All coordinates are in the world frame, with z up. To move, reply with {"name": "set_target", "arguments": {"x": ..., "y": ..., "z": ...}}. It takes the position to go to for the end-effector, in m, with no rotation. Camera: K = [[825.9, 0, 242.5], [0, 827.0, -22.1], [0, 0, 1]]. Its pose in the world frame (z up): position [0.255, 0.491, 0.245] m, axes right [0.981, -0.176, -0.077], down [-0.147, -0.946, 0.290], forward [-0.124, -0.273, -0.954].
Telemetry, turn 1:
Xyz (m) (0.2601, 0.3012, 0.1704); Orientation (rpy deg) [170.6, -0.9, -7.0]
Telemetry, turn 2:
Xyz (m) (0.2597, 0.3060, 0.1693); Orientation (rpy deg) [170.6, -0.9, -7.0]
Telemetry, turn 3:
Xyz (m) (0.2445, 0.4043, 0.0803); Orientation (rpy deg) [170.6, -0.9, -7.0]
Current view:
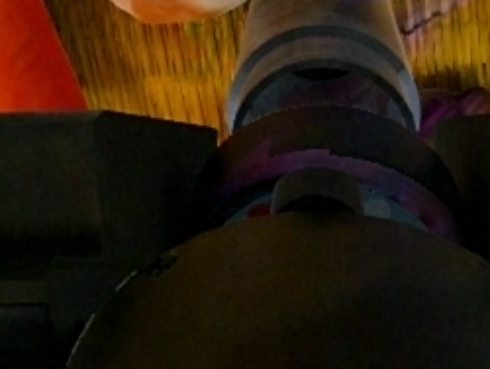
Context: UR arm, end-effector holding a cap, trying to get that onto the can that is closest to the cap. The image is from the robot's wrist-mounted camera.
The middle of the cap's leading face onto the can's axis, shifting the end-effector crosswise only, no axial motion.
{"name": "set_target", "arguments": {"x": 0.2448, "y": 0.4047, "z": 0.0803}}
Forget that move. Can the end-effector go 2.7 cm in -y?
{"name": "set_target", "arguments": {"x": 0.2445, "y": 0.3773, "z": 0.0803}}
